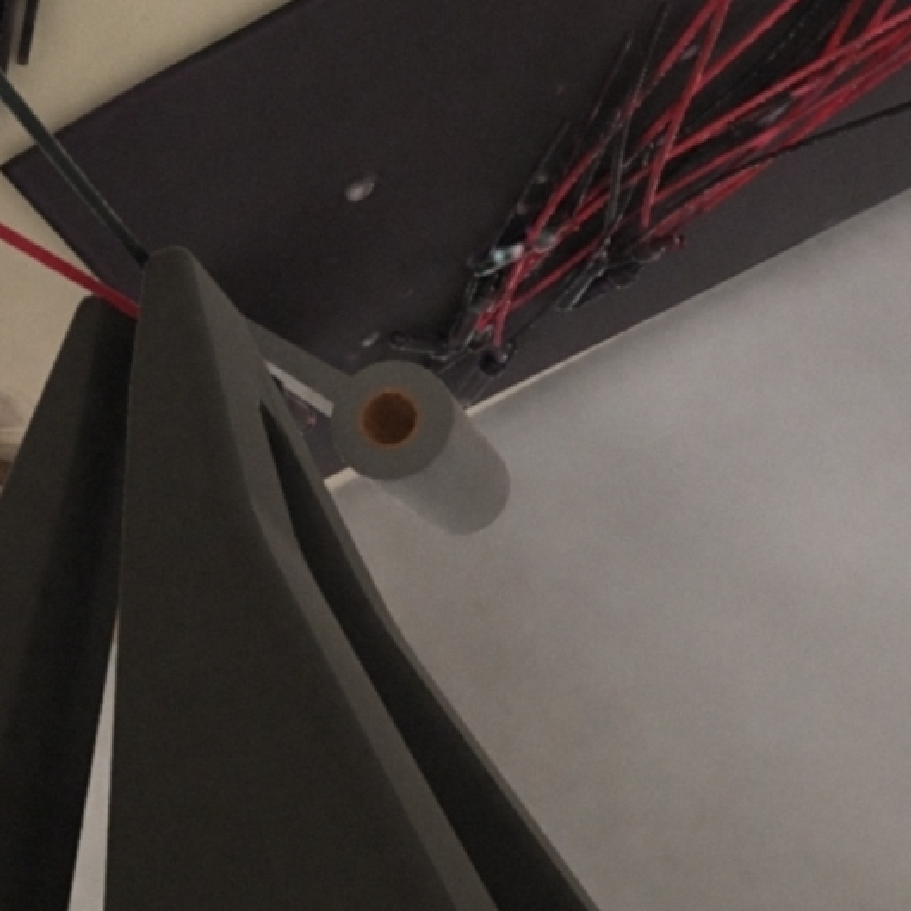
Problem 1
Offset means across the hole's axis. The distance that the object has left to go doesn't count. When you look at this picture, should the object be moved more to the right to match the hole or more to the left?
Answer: right
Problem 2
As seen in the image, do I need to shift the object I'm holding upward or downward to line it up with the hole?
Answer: upward
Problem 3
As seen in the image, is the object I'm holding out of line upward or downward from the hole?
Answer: downward
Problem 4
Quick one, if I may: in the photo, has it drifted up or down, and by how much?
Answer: Down, 2.5 mm
